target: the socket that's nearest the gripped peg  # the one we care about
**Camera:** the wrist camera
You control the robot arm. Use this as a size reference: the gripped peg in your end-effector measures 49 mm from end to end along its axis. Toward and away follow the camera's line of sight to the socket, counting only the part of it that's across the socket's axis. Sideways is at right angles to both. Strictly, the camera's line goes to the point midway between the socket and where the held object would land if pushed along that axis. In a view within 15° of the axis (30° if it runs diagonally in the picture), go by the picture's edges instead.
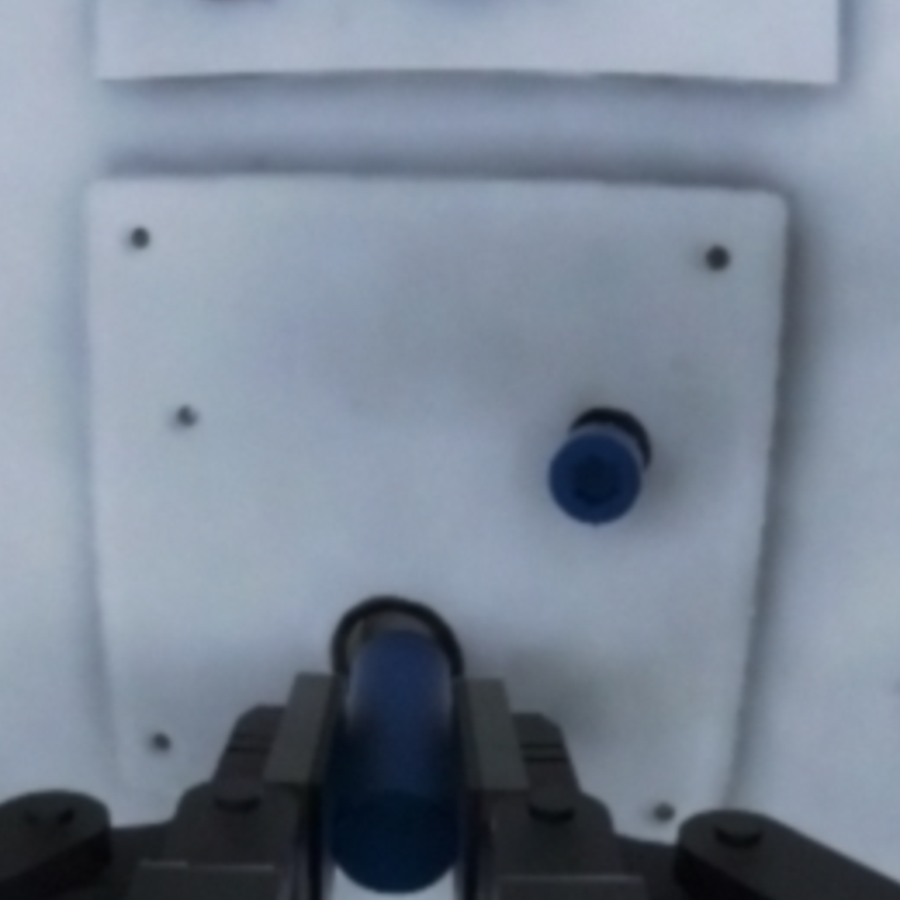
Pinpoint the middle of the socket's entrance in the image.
(395, 660)
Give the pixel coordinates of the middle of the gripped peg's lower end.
(400, 672)
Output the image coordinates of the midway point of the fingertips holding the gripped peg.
(397, 761)
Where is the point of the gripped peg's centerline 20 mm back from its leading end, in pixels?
(398, 732)
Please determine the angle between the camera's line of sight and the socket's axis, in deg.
28.2
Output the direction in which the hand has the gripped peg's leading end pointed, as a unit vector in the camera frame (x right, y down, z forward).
[0.01, -0.25, 0.97]
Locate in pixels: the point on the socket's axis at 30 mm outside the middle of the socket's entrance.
(340, 745)
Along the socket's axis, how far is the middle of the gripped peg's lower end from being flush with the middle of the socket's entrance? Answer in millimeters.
4 mm
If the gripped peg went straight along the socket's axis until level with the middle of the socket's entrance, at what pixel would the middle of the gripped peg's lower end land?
(407, 662)
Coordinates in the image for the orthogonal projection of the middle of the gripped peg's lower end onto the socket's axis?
(388, 671)
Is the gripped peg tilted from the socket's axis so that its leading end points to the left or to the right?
Left
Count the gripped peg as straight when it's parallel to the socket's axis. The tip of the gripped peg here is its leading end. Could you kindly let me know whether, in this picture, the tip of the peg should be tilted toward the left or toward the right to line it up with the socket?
The tip should be tilted toward the right.
